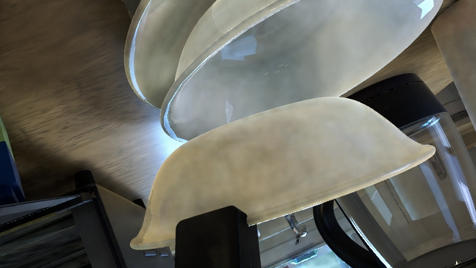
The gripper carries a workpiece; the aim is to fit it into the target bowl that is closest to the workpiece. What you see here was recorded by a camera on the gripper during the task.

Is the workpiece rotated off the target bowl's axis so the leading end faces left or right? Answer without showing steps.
right
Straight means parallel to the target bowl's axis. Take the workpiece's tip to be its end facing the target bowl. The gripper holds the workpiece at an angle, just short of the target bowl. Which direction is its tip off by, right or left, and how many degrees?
Right, 7 degrees
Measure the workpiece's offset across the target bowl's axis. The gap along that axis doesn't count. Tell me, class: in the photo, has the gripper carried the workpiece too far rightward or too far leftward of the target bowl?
It has carried it too far leftward.
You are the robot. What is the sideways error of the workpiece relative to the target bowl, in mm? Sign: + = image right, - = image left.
-29 mm
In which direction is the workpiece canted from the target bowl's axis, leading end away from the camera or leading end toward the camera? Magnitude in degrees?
toward, 9°
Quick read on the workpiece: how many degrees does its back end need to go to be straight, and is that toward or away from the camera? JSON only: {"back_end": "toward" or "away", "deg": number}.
{"back_end": "toward", "deg": 9}
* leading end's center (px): (253, 124)
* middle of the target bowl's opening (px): (299, 78)
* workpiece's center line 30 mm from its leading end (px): (273, 184)
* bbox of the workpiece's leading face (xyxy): [173, 93, 334, 150]
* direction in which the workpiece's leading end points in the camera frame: [-0.31, -0.95, 0.07]
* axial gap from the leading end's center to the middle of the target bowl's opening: 11 mm
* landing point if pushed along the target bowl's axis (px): (244, 103)
